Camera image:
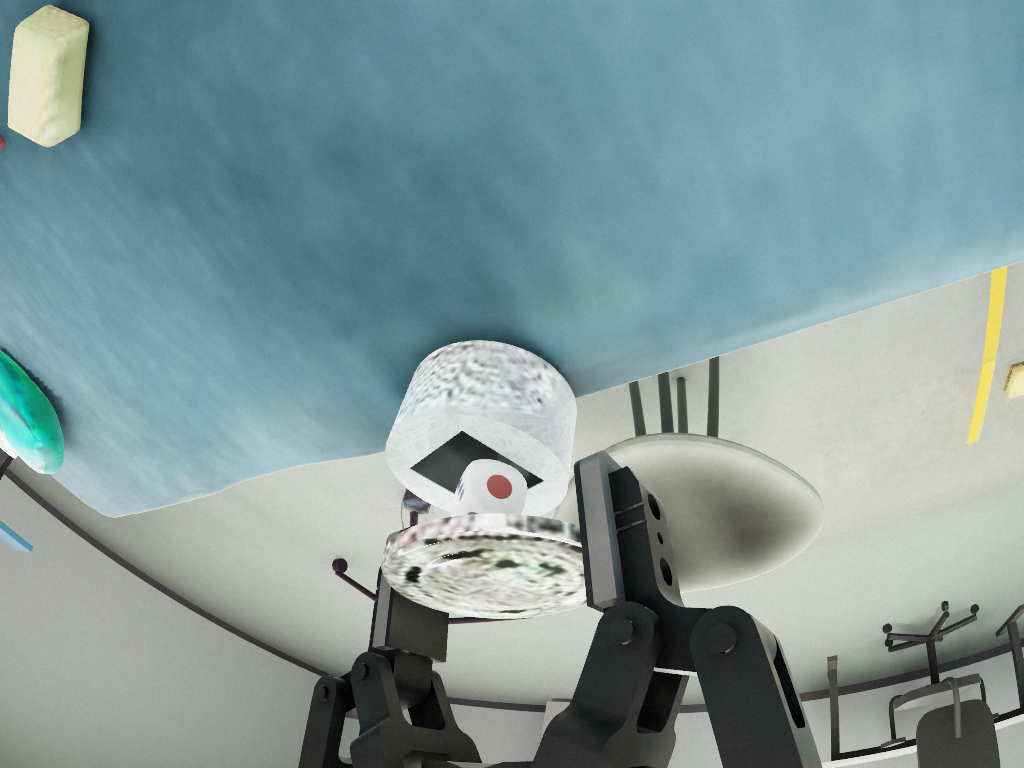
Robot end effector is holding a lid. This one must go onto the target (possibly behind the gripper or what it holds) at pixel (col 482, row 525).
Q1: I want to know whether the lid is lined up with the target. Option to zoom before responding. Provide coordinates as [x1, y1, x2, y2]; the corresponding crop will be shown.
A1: [350, 378, 740, 768]
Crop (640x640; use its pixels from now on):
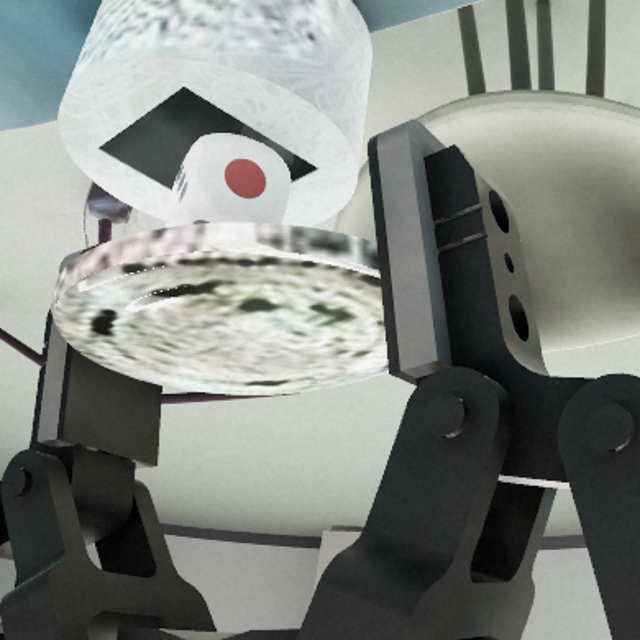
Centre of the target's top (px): [217, 242]
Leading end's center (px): [246, 315]
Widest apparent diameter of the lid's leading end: 385 px
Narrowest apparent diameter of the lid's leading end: 154 px
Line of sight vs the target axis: 63 deg
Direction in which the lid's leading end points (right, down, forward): [0.00, -0.72, 0.69]
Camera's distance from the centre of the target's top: 14.7 cm

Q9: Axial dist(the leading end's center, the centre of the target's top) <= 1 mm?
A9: No
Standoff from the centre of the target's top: 15.0 mm
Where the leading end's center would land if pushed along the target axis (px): [262, 233]

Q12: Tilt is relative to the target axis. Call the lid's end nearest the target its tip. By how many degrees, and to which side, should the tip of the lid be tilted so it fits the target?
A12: 9° to the right

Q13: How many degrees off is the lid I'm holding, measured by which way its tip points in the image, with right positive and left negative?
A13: -9°

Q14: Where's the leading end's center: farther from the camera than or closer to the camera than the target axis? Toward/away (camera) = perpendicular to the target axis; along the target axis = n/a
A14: Closer

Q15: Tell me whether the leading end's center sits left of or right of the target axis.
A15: Right

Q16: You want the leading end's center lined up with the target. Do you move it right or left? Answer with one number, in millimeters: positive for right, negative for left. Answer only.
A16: -7.2

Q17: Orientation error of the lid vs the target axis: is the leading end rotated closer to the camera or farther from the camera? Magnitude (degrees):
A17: 1 deg farther

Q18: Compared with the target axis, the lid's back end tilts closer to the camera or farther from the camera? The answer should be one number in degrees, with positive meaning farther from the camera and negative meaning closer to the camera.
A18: -1
